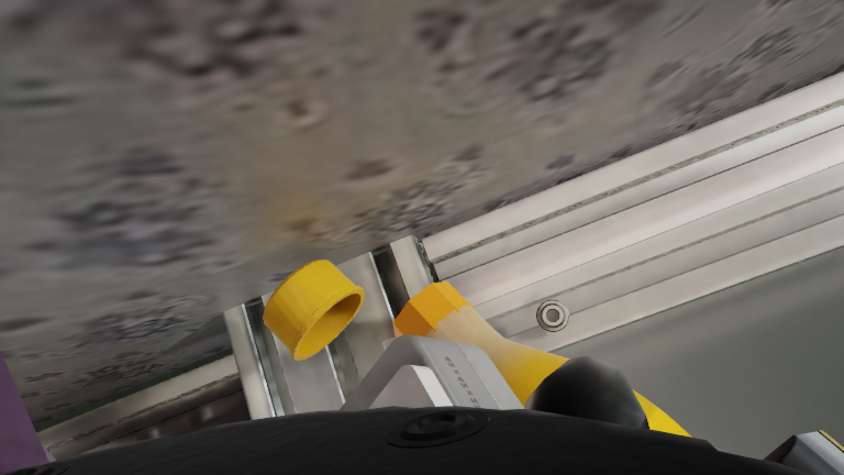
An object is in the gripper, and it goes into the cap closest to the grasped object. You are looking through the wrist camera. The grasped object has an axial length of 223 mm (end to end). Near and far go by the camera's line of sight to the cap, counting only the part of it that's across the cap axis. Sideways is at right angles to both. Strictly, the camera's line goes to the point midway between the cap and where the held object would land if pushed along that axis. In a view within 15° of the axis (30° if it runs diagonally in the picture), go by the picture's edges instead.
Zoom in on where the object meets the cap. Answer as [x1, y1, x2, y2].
[240, 160, 510, 430]
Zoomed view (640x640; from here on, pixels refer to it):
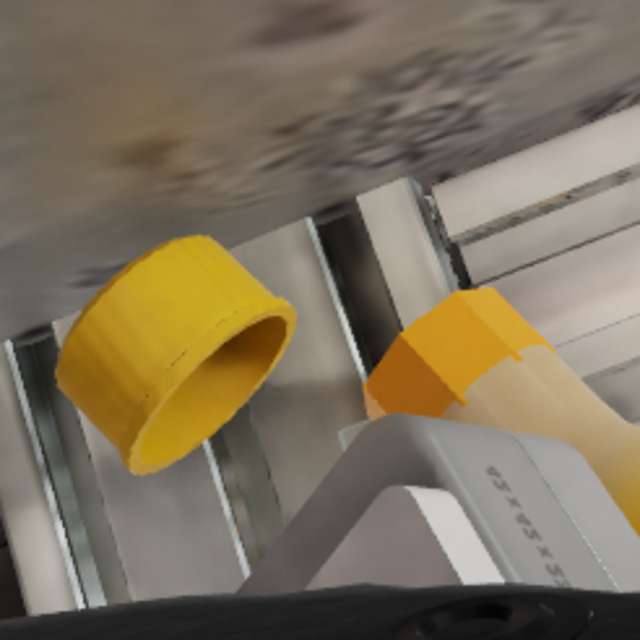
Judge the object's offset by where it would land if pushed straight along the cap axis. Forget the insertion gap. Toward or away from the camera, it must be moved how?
Toward the camera
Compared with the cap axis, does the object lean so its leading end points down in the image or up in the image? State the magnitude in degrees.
up, 5 degrees
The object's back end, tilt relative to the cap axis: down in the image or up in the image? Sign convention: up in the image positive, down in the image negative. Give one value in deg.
-5
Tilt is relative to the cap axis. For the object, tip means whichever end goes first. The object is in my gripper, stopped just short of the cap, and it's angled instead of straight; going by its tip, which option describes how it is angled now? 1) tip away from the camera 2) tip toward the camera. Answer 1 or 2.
1
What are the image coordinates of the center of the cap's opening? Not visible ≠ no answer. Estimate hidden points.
(215, 390)
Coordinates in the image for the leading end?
(429, 350)
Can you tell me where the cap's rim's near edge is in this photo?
(188, 374)
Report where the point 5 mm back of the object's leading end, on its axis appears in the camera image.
(450, 373)
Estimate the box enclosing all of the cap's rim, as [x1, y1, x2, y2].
[139, 316, 287, 464]
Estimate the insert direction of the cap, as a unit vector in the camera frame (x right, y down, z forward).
[-0.72, -0.63, 0.27]
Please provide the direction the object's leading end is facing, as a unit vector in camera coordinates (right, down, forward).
[-0.64, -0.64, 0.43]
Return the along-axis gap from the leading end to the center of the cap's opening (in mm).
16.8 mm
